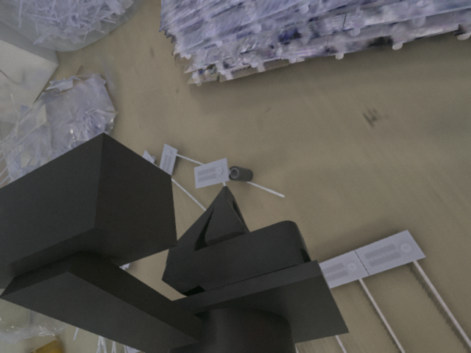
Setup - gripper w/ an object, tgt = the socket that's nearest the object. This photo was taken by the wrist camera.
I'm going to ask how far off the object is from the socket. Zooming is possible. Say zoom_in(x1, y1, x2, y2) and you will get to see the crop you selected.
zoom_in(180, 130, 280, 230)
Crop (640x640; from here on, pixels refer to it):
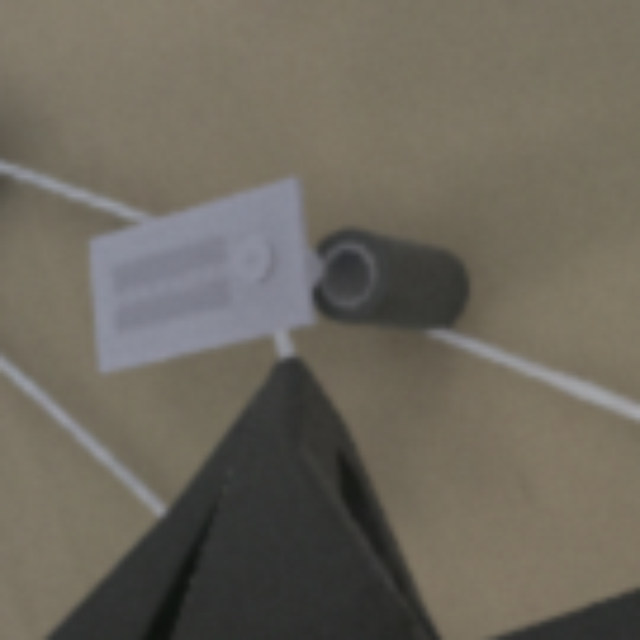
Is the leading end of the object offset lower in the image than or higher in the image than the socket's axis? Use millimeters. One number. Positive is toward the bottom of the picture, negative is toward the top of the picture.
0
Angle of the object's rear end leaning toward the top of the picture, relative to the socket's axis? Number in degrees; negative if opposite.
+1
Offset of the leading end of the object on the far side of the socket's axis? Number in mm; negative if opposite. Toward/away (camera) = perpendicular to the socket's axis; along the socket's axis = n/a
0
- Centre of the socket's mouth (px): x=347, y=275
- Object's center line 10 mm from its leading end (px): x=260, y=261
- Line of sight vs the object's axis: 37°
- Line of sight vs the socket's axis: 30°
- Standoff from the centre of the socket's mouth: 11 mm
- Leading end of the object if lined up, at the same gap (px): x=307, y=268
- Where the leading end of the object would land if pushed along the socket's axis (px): x=344, y=276
